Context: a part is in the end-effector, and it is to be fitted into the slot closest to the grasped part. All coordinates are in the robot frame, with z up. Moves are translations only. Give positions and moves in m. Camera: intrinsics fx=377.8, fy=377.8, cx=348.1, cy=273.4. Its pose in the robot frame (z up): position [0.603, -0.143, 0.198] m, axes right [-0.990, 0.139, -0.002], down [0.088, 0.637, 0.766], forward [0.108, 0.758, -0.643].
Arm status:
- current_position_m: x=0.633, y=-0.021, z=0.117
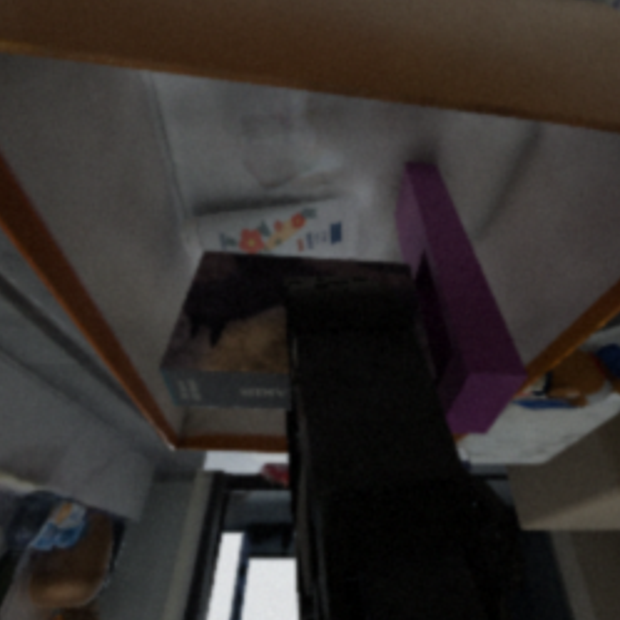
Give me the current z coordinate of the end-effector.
0.117 m
